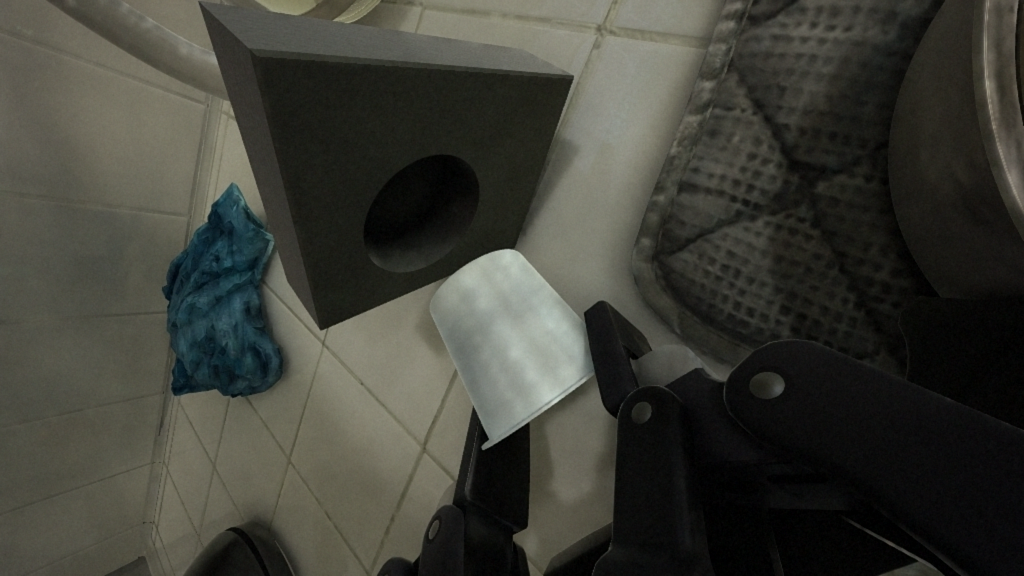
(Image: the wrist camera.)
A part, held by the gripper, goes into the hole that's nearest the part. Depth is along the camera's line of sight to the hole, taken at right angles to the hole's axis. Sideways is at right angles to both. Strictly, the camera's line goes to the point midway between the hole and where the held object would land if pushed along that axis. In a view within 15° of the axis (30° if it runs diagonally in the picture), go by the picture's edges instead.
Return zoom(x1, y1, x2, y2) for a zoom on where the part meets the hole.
zoom(230, 20, 680, 470)
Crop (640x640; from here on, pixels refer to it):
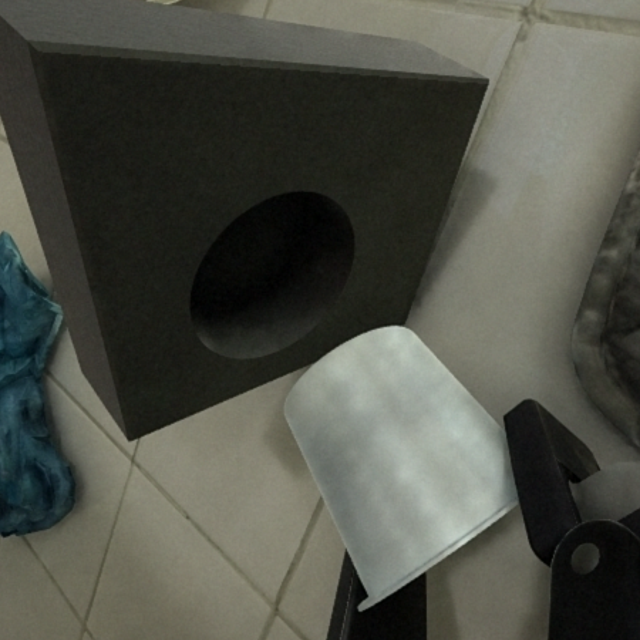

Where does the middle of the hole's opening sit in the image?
[281, 283]

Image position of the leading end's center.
[349, 374]

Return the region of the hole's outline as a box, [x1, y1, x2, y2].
[190, 191, 354, 358]

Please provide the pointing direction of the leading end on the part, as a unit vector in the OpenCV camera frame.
[-0.55, -0.78, 0.30]

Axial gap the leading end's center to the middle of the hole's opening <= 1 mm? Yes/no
no

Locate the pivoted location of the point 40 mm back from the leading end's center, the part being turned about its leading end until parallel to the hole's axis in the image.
[473, 494]

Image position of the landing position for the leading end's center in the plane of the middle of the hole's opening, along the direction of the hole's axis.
[306, 331]

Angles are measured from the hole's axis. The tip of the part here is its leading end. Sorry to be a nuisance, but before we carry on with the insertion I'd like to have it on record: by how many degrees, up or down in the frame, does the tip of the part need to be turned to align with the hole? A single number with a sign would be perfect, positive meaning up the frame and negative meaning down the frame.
-11°

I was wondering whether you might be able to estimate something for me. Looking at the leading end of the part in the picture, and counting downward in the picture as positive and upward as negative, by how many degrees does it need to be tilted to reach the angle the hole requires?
+11°

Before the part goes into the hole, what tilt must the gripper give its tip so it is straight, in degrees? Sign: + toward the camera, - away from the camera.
-5°

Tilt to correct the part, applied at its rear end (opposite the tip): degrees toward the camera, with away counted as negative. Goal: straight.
5°

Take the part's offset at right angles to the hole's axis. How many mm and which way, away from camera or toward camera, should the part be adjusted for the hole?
18.9 mm toward the camera.

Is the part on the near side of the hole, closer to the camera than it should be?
No

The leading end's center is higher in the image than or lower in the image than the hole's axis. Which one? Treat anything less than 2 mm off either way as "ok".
lower

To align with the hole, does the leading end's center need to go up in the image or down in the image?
up
